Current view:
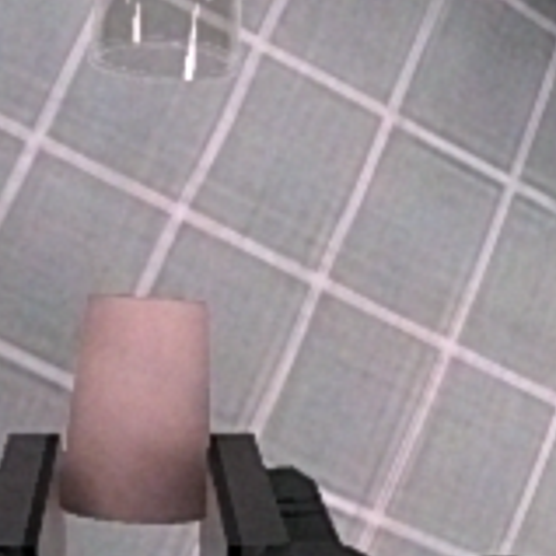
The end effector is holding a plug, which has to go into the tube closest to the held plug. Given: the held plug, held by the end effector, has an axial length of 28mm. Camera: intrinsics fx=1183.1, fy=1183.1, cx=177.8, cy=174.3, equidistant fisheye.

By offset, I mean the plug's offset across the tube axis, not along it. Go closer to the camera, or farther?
Closer.

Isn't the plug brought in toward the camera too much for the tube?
No

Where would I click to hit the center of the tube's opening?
[163, 66]

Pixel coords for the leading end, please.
[147, 297]

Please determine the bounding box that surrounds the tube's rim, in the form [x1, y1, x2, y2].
[97, 48, 229, 82]

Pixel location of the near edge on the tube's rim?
[164, 48]

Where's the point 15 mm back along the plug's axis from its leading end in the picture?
[140, 414]

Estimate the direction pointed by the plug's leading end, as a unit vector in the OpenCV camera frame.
[0.06, -0.99, 0.12]

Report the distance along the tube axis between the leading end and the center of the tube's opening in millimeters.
29 mm

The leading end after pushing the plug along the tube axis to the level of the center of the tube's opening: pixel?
[162, 74]

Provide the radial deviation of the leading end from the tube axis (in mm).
4
